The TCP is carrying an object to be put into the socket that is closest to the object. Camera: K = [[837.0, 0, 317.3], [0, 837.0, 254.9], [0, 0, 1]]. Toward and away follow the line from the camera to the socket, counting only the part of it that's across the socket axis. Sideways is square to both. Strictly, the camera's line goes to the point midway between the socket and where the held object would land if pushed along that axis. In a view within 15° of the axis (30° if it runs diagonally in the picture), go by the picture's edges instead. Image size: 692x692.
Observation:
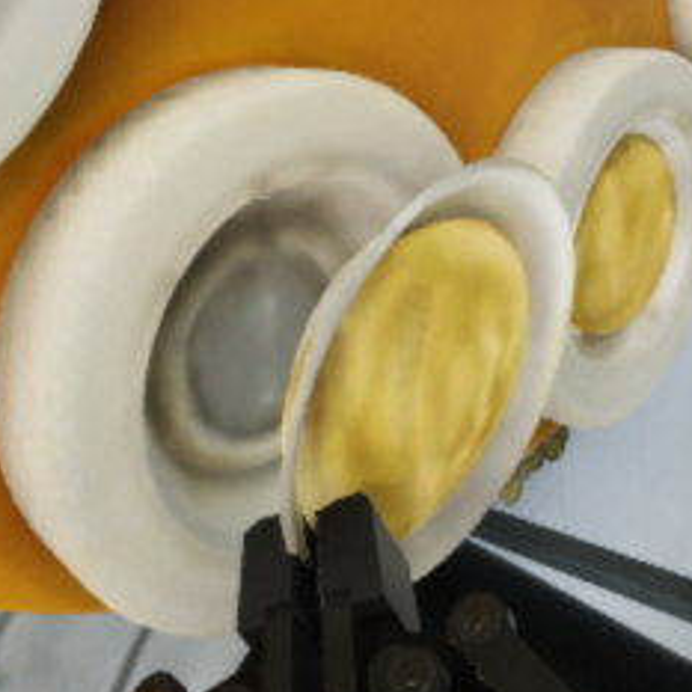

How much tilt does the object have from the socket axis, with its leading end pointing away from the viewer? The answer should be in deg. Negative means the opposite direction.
-6

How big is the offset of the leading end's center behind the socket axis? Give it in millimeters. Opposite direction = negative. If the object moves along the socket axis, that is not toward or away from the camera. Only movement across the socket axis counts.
2

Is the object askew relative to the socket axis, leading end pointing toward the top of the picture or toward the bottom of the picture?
Up

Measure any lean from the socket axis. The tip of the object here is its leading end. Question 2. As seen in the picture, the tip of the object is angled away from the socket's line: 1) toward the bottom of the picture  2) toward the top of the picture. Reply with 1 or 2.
2

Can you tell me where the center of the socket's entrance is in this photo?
(313, 365)

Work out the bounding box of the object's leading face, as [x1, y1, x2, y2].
[280, 217, 469, 486]

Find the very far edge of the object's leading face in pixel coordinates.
(447, 382)

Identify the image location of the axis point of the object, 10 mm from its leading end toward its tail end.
(431, 377)

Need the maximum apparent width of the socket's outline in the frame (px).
396 px

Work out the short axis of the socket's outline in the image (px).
269 px

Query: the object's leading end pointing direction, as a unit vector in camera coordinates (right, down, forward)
[-0.71, -0.30, 0.64]

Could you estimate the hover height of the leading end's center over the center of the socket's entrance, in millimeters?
13 mm

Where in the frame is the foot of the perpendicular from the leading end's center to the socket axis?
(364, 387)

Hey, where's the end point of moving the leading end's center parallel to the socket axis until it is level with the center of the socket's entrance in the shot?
(334, 334)

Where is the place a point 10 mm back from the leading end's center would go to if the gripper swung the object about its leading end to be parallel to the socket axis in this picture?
(429, 372)
